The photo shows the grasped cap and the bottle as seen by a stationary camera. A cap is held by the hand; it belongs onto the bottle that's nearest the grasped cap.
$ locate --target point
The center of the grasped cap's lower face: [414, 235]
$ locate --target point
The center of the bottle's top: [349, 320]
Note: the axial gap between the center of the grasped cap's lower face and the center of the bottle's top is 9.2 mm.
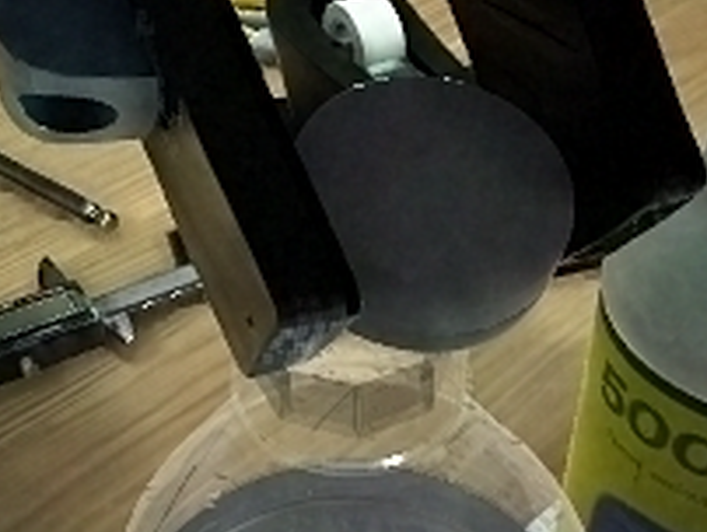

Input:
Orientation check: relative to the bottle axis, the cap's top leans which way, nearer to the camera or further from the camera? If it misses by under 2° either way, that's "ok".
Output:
Nearer
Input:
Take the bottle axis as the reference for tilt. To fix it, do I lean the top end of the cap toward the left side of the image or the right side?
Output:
Left side
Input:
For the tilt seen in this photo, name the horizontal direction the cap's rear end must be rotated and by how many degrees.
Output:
Left, 8.5°
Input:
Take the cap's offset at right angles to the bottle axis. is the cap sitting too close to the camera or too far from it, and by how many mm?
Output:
too far from the camera, 2.2 mm
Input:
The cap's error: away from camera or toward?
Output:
Away from the camera.
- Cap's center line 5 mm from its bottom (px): [424, 204]
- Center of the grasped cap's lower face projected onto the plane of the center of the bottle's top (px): [411, 307]
